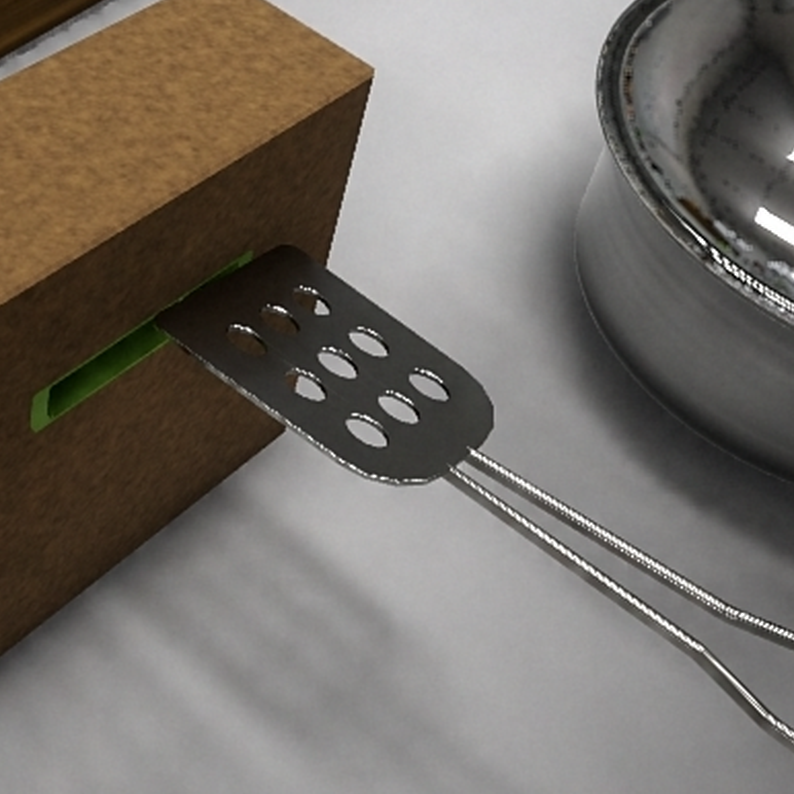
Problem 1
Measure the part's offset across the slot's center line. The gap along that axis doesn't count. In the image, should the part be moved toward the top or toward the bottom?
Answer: Bottom
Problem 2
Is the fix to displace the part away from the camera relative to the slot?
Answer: No
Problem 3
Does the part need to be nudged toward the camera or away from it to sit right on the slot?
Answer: Toward it
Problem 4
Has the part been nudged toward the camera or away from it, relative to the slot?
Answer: Away from it
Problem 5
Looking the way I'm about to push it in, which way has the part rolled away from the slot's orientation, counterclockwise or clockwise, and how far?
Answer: Clockwise, 8.0°.
